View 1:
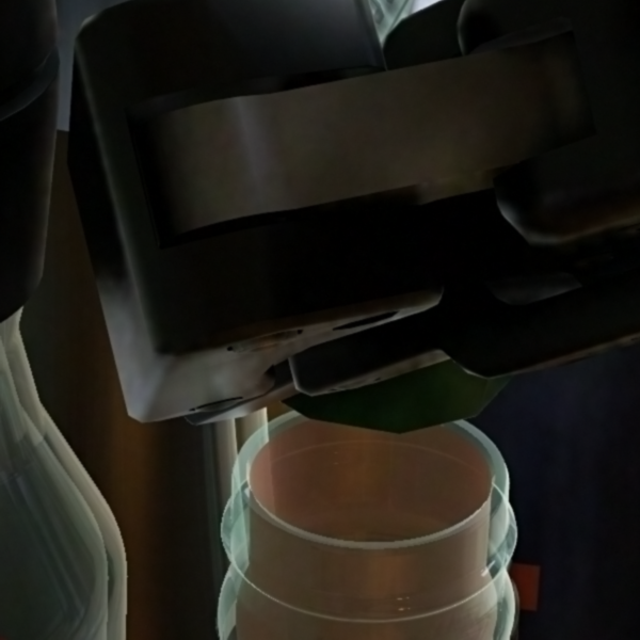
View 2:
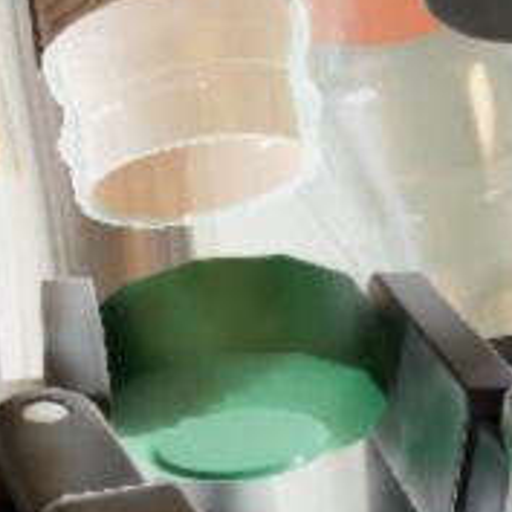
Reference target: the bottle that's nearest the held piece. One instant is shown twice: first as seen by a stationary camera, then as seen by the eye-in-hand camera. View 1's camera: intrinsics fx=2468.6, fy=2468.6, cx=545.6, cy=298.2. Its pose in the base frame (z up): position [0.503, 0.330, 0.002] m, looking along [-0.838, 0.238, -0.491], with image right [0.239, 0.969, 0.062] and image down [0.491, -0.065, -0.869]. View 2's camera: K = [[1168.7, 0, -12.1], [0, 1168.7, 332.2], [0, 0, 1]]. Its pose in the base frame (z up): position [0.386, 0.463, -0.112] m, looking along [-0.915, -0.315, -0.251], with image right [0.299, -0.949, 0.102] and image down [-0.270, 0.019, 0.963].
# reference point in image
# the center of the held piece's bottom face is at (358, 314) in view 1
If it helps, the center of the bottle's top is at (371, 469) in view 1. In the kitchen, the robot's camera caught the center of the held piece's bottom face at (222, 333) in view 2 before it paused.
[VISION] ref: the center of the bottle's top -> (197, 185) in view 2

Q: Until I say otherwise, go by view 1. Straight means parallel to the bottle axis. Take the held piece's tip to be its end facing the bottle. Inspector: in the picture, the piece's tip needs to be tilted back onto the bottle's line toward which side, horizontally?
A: Right

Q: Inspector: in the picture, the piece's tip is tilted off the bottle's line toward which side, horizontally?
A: Left

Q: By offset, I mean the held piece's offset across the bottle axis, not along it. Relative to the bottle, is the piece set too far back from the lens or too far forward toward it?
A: Too far back from the lens, 2.1 mm.

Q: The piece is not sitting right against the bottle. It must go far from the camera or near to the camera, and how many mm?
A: Near to the camera, by 2.1 mm.

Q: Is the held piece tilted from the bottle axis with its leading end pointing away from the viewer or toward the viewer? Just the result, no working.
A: away

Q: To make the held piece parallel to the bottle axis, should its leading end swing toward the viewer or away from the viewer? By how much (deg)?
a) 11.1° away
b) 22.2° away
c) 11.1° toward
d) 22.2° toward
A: c

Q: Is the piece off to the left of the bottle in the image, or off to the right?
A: It's off to the left.

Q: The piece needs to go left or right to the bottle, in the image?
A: Right
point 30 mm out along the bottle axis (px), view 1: (378, 260)
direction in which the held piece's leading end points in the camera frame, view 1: [-0.26, 0.74, 0.62]
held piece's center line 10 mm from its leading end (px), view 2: (231, 397)
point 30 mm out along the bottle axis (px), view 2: (229, 390)
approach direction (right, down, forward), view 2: [-0.10, -0.96, 0.25]
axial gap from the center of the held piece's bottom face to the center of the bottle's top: 21.2 mm
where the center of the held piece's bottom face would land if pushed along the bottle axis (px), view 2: (200, 192)
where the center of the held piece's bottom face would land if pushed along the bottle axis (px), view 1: (354, 459)
